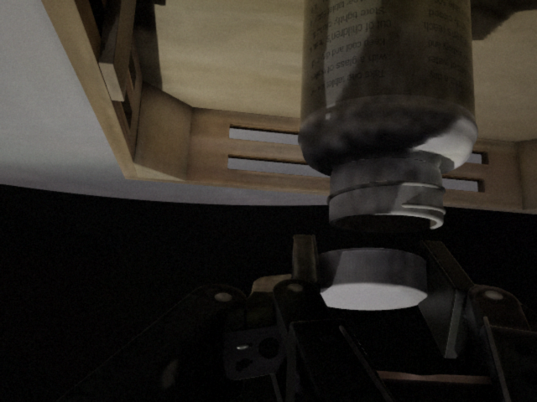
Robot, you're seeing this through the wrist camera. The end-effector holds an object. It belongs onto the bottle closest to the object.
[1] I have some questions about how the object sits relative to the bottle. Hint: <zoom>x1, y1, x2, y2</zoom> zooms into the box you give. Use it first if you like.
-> <zoom>250, 120, 520, 390</zoom>
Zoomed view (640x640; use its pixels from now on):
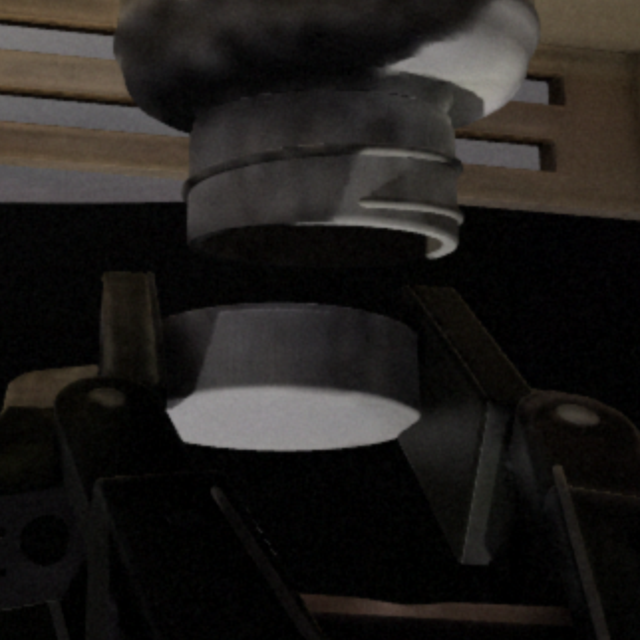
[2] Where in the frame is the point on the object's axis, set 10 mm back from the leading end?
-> [275, 414]
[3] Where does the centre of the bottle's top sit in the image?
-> [319, 247]
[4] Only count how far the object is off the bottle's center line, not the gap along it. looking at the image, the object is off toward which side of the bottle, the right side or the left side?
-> the left side
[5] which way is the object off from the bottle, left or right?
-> left
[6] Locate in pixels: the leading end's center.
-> [273, 345]
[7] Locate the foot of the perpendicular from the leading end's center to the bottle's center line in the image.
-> [320, 335]
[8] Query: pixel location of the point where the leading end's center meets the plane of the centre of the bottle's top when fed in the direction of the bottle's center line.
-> [273, 265]
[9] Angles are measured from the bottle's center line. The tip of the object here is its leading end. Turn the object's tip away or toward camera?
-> toward
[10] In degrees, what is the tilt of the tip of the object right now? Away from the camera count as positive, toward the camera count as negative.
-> +10°
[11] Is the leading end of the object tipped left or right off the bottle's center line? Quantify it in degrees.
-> 2° left
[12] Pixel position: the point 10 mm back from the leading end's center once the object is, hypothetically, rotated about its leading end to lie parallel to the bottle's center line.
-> [273, 415]
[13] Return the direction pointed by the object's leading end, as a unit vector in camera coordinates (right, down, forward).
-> [0.05, -0.92, 0.39]
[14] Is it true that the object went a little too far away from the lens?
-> Yes
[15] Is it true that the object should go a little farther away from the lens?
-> No
